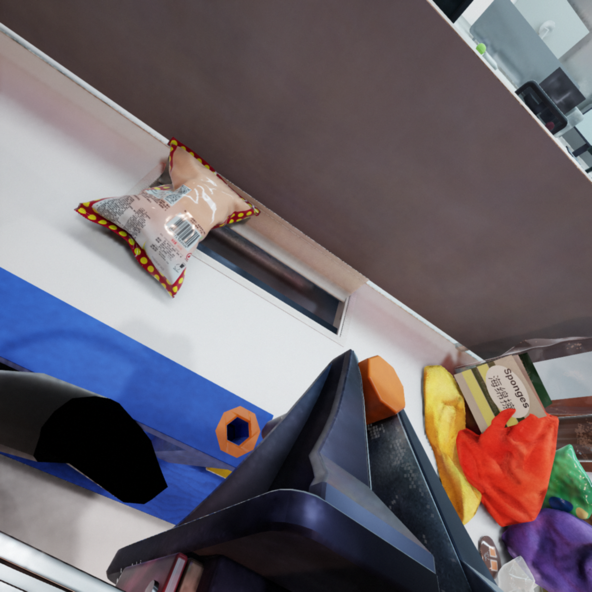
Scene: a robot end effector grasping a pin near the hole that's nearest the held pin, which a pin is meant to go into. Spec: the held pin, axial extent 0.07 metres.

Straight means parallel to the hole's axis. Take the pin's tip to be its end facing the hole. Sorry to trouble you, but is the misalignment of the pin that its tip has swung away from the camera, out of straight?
No
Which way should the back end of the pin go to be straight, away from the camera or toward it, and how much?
Toward the camera, 14 degrees.
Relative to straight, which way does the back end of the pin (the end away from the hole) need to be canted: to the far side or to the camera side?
Camera side
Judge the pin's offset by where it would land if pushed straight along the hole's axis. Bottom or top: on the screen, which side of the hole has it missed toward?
bottom
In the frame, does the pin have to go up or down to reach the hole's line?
It has to go up in the frame.
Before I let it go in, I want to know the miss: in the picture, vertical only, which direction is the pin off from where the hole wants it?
Down
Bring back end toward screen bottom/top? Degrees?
Toward screen bottom, 10°
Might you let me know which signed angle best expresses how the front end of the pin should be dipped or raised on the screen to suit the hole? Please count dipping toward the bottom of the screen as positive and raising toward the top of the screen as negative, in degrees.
-10°
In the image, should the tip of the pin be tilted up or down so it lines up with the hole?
up
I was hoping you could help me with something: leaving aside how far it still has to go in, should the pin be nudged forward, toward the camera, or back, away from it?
forward
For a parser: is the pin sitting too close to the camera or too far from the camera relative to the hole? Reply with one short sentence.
It is too far from the camera.
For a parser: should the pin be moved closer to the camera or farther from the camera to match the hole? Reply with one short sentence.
It should be moved closer to the camera.
